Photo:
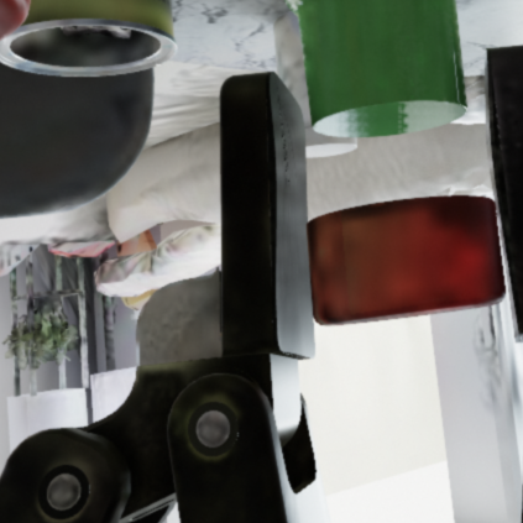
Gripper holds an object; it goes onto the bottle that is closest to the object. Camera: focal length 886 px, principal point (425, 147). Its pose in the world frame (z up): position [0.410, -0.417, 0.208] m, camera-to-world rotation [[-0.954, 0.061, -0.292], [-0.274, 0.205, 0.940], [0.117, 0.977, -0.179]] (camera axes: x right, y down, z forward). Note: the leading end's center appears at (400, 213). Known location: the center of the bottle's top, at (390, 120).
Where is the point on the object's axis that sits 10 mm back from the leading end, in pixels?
(410, 291)
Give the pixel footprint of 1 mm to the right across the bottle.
7.4
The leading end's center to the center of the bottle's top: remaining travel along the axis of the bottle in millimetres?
13 mm
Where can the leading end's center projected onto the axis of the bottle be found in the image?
(401, 216)
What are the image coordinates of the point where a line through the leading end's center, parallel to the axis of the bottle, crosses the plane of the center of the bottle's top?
(389, 114)
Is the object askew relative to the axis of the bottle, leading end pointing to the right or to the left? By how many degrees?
0°
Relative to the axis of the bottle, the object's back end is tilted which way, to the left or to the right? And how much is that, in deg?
0°
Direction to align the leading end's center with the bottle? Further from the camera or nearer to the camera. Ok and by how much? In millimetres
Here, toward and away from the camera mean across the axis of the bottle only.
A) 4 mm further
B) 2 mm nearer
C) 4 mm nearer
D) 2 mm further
A
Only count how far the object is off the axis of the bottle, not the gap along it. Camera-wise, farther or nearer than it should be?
Nearer
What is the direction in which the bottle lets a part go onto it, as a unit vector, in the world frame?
[0.00, 0.00, -1.00]
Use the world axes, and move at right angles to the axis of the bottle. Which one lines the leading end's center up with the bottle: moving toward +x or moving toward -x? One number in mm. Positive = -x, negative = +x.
1
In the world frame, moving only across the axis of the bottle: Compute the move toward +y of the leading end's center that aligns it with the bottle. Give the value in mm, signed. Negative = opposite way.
4
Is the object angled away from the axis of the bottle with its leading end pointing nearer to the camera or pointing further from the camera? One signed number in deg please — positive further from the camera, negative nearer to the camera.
2
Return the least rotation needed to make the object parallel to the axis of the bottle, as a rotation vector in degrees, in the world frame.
[-2, 0, 0]
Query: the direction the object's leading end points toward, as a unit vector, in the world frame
[0.00, 0.03, -1.00]
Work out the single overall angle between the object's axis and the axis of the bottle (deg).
2
